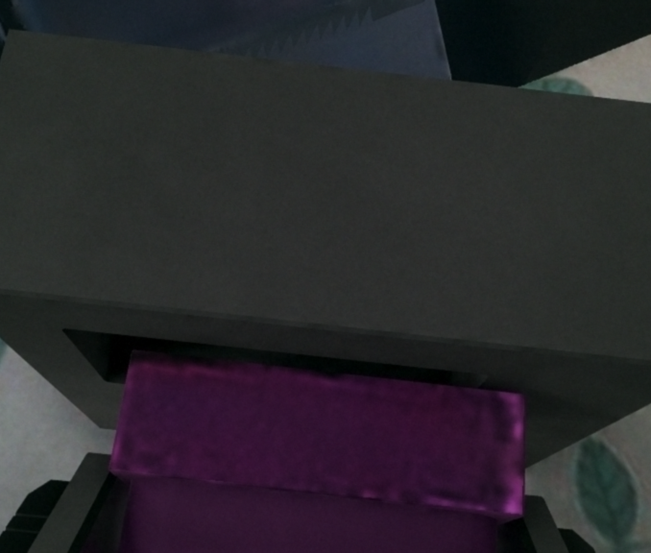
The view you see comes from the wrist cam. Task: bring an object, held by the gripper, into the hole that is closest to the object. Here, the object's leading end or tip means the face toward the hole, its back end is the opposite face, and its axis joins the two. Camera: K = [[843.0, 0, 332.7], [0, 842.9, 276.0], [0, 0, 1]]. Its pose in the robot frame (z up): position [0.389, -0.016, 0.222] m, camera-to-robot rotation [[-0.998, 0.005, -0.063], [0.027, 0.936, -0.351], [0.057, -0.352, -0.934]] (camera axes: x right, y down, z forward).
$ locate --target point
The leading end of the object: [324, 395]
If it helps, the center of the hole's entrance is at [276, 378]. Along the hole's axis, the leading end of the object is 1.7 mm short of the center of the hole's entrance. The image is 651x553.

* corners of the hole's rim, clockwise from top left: [59, 327], [490, 375], [448, 419], [105, 382]
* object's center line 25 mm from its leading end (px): [309, 542]
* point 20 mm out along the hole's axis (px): [262, 495]
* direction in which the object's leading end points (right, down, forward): [0.10, -0.92, 0.37]
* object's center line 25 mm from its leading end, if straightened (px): [309, 542]
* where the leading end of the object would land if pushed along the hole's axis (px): [325, 386]
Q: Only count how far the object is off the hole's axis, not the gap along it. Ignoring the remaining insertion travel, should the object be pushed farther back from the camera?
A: No.
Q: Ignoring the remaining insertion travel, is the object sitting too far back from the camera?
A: Yes.
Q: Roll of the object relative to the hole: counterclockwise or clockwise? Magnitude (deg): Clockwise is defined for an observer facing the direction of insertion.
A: clockwise, 0.8°
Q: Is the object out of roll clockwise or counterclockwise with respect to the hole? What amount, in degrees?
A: clockwise, 0.8°
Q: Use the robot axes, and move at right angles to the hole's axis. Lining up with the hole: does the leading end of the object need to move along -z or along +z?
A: +z
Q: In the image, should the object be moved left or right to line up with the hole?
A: Left
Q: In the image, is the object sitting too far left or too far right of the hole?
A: Right
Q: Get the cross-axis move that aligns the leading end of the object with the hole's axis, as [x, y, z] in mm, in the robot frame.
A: [8.6, -1.1, 1.5]
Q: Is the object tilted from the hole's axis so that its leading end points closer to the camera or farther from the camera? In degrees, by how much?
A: farther, 1.1°
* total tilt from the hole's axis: 1.1°
